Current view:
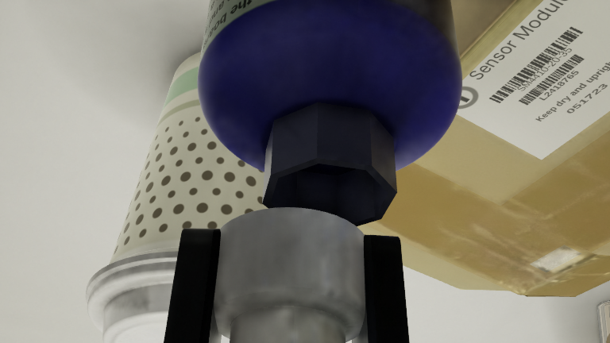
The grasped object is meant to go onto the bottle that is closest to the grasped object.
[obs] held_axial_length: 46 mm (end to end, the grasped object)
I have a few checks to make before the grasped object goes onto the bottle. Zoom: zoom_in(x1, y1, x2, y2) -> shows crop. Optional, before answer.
zoom_in(150, 33, 460, 343)
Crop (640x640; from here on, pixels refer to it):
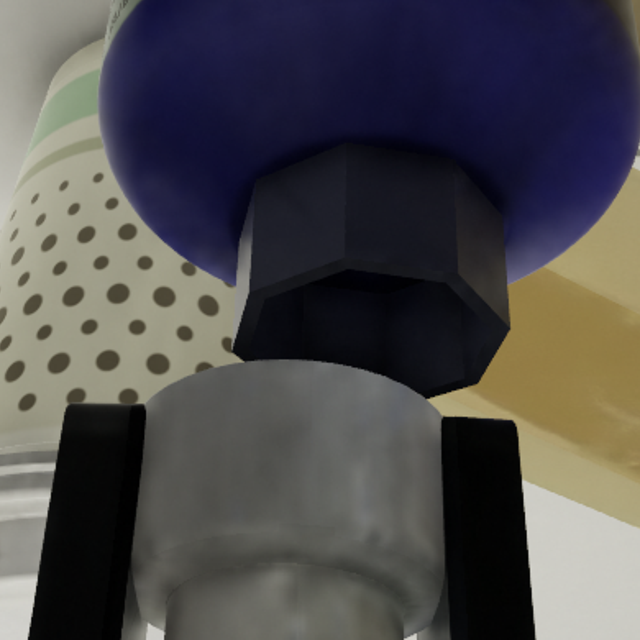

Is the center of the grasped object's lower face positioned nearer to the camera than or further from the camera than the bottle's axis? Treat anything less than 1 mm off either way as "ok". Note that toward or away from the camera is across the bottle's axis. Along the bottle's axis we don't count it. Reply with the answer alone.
Further

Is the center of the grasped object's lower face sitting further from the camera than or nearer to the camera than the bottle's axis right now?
Further

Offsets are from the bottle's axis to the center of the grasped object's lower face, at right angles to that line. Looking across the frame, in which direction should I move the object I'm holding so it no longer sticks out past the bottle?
To the right.

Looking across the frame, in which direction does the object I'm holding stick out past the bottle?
To the left.
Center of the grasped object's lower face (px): x=291, y=441
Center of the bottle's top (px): x=369, y=340
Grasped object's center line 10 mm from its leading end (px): x=287, y=543
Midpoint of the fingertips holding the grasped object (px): x=290, y=451
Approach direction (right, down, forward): [0.02, -0.82, 0.58]
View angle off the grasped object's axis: 61°
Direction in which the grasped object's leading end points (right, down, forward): [0.02, -0.81, 0.58]
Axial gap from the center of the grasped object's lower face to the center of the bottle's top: 3 mm
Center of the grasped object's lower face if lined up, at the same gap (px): x=369, y=368
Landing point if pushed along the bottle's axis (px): x=292, y=415
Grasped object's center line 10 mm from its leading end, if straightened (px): x=287, y=544
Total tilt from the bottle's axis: 0°
